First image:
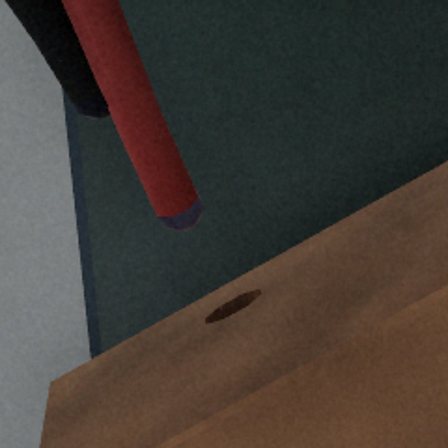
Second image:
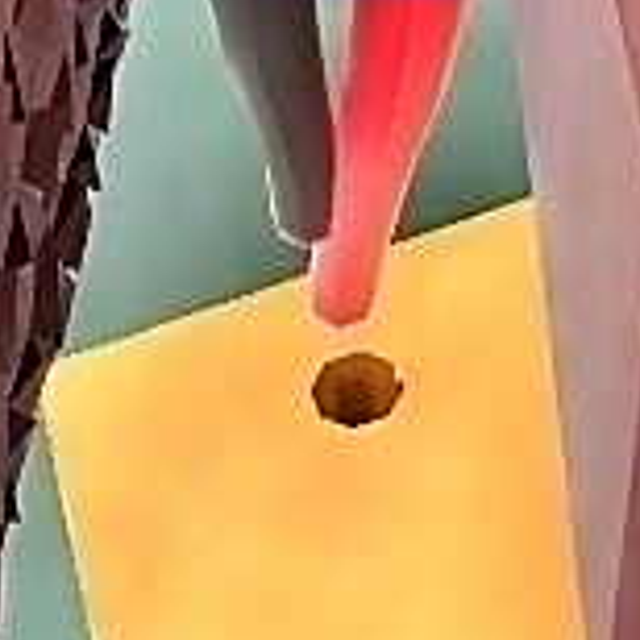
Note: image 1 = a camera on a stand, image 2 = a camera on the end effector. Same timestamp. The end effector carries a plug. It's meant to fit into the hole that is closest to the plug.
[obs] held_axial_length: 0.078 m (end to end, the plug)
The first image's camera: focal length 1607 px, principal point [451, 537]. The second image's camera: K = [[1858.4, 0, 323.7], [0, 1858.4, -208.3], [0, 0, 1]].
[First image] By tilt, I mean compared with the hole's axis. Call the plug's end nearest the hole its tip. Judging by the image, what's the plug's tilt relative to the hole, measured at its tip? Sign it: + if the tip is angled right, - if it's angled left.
-2.8°
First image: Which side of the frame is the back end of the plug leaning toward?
Right
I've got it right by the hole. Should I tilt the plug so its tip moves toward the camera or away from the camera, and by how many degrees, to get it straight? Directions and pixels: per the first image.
Tip toward the camera, 18.7°
